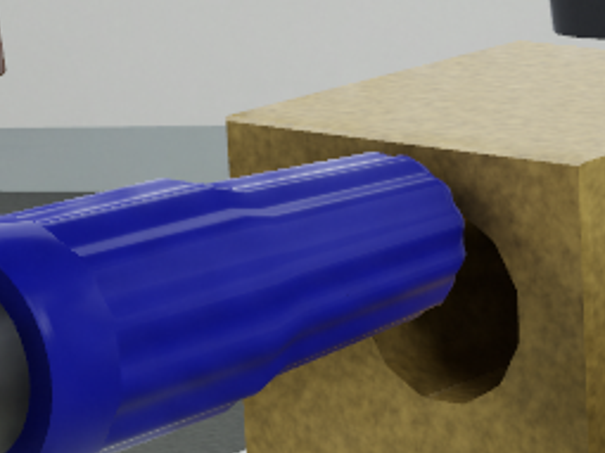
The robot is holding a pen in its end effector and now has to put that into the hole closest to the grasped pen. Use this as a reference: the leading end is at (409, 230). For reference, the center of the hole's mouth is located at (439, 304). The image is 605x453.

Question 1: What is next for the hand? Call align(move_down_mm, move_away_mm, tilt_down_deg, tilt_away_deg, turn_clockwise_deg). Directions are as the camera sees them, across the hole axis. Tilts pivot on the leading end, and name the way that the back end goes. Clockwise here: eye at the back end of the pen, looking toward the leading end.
align(6.5, 0.3, 0, 0, 0)
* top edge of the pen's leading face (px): (384, 152)
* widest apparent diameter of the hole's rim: 207 px
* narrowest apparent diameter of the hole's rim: 151 px
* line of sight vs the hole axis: 42°
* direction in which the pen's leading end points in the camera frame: [0.57, -0.23, 0.79]
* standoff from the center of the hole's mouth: 1 mm
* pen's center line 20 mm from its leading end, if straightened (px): (243, 282)
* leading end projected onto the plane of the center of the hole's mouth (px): (417, 228)
